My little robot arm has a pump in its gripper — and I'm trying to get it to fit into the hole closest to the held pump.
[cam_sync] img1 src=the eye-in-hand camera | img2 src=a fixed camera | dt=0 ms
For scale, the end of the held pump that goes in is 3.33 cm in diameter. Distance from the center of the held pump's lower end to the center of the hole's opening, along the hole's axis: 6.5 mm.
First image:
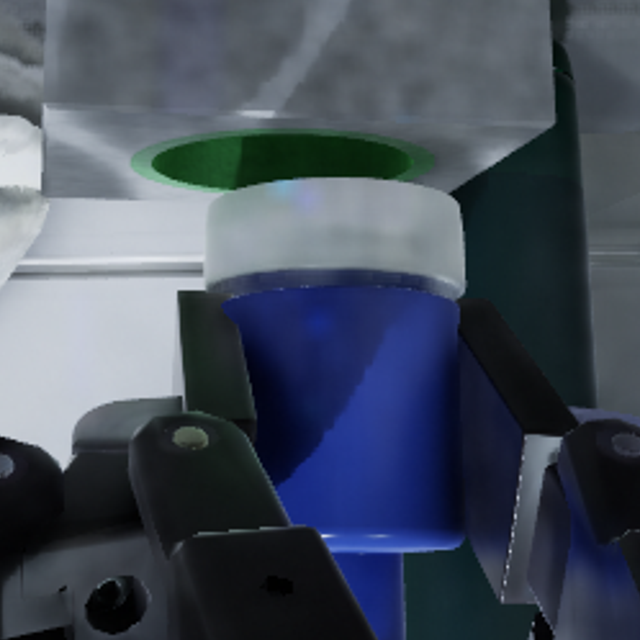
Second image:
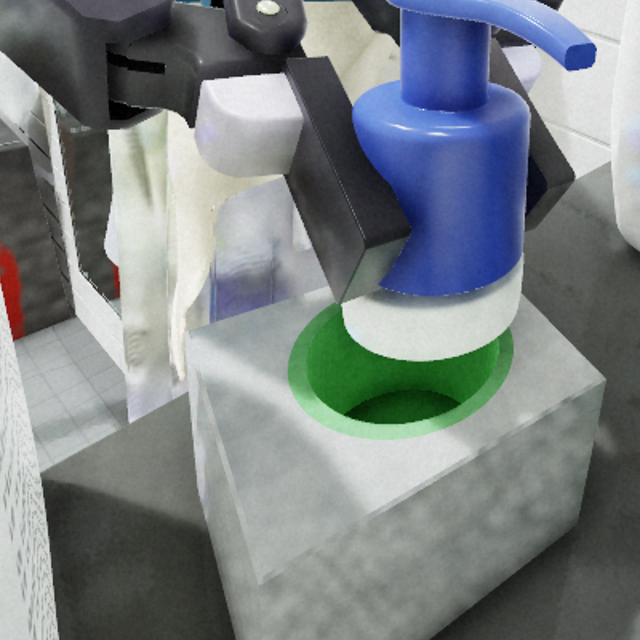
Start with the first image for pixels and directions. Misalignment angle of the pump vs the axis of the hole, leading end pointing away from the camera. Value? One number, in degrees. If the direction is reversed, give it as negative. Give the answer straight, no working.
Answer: 4
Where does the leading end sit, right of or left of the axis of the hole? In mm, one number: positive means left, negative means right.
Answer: -7
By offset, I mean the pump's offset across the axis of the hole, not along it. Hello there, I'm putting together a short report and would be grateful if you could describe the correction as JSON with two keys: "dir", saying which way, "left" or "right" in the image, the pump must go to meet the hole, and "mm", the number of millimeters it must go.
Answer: {"dir": "left", "mm": 7}
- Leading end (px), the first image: (331, 212)
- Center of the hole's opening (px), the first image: (281, 165)
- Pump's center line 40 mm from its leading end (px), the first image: (338, 529)
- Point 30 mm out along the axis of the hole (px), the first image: (283, 394)
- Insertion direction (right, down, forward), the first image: [0.01, -0.98, 0.21]
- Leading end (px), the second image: (434, 301)
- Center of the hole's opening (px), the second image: (407, 346)
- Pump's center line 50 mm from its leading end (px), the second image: (440, 54)
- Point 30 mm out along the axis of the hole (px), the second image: (415, 210)
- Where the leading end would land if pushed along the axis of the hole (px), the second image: (432, 327)
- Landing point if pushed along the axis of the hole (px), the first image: (331, 163)
